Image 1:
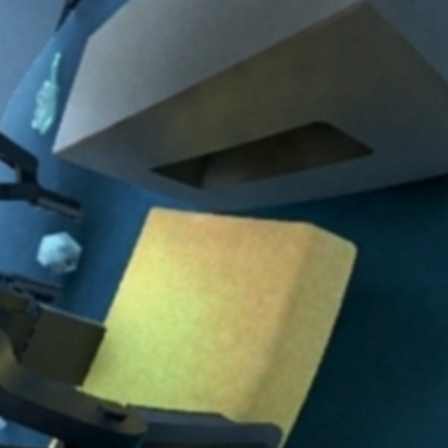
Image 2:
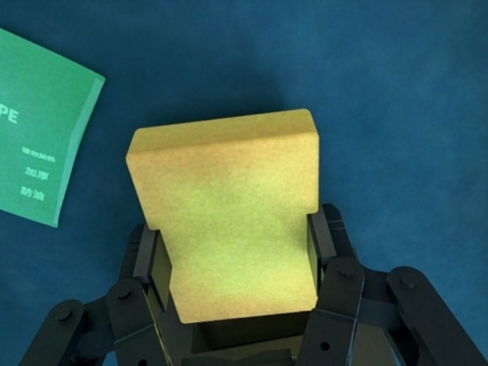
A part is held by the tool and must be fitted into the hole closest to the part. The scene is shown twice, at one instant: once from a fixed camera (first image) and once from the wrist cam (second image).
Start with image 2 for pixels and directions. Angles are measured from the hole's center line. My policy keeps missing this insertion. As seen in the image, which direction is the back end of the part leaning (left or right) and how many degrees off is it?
Right, 6 degrees
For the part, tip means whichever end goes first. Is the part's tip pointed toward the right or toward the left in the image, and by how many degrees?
Toward the left, 6°
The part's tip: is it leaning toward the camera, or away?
away
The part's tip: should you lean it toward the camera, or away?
toward
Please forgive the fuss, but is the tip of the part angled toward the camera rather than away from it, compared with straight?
No
